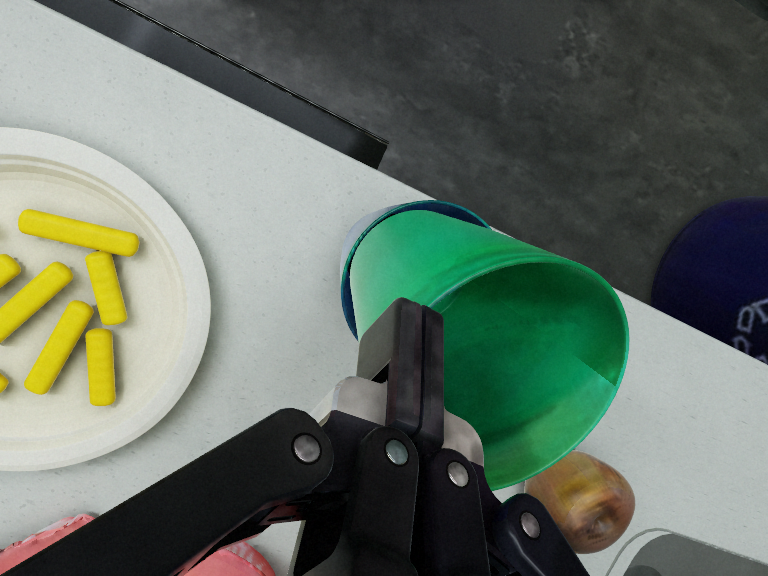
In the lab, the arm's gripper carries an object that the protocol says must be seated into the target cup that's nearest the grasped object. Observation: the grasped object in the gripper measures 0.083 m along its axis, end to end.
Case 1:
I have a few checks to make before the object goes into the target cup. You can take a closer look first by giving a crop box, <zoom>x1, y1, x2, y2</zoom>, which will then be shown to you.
<zoom>180, 20, 590, 430</zoom>
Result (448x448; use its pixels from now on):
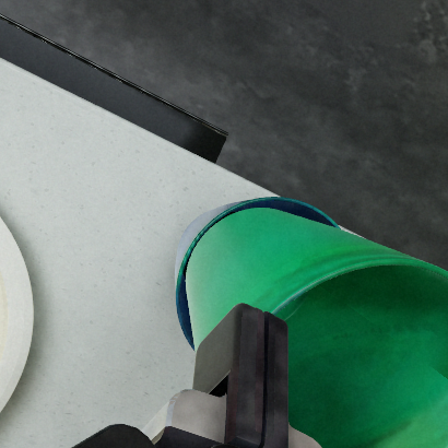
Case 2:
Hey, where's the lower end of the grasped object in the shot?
[252, 273]
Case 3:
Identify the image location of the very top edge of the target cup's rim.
[272, 200]
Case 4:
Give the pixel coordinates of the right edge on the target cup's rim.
[356, 288]
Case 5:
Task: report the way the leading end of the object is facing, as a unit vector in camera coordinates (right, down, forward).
[-0.30, -0.42, 0.86]
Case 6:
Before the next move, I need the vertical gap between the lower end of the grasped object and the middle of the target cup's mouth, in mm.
21.7 mm
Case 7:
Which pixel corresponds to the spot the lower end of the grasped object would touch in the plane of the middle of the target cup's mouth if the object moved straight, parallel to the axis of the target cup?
[237, 262]
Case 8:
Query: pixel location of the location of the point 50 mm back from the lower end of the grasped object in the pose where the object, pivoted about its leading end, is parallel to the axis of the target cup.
[298, 309]
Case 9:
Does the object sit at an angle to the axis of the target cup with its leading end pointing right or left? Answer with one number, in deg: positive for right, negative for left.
-4.3
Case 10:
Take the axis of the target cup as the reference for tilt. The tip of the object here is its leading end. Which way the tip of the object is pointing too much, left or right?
It points too much to the left.
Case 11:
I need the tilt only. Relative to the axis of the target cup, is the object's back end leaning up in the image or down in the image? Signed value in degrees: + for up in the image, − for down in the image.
-11.3
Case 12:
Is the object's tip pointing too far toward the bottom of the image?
No
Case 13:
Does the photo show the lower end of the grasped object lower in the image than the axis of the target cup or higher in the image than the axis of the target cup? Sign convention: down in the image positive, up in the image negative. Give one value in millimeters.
-13.7
